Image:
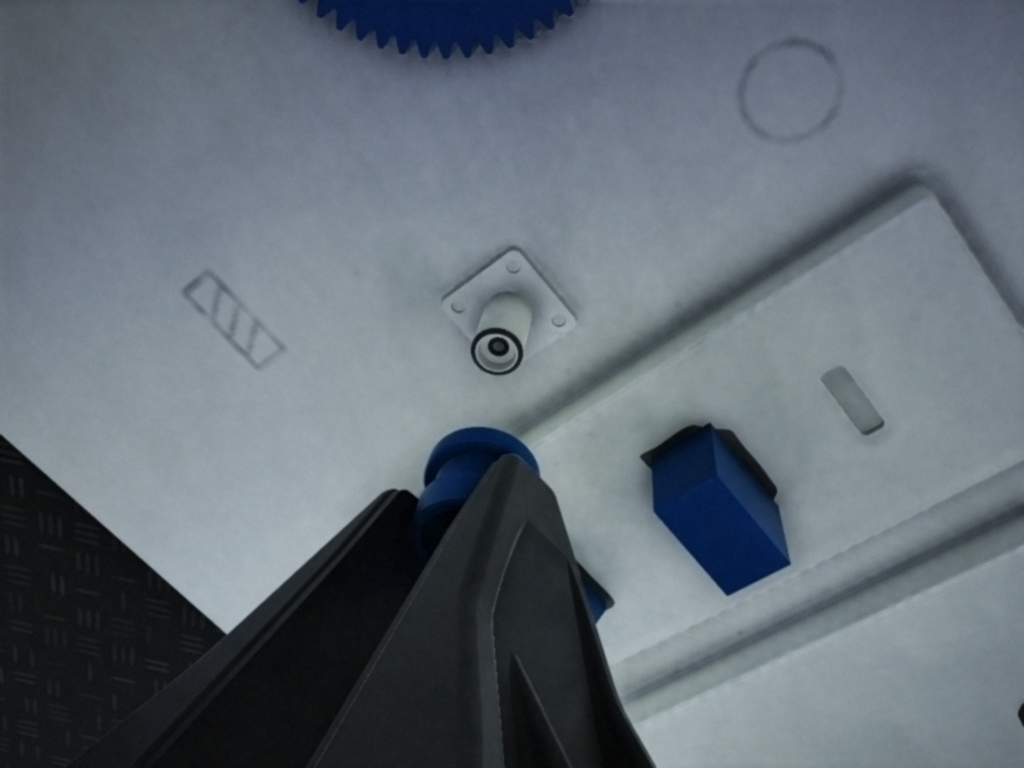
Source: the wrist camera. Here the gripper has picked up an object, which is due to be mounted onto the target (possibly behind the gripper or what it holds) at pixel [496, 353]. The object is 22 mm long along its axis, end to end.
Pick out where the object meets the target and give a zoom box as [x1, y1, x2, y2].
[330, 240, 650, 560]
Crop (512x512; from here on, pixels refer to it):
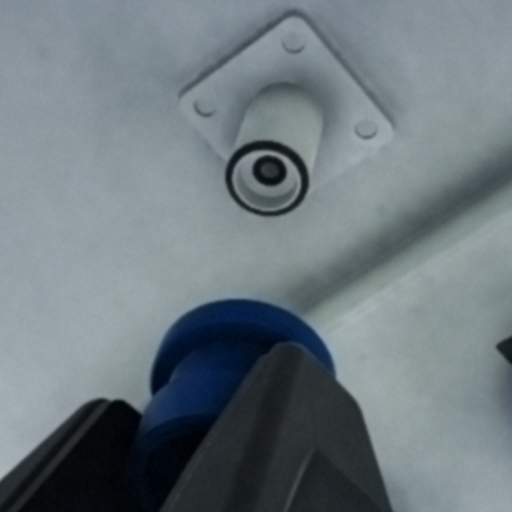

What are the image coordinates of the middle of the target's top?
[266, 181]

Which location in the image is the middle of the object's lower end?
[246, 373]

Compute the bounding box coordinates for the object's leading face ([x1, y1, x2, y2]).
[156, 295, 337, 446]

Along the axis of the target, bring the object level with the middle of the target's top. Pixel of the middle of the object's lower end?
[298, 175]

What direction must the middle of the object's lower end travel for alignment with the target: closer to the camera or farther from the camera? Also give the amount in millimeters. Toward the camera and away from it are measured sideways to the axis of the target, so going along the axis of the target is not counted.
Farther, 1.6 mm

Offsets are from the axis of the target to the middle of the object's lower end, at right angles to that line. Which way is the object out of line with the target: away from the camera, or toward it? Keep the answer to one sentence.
It is out of line toward the camera.
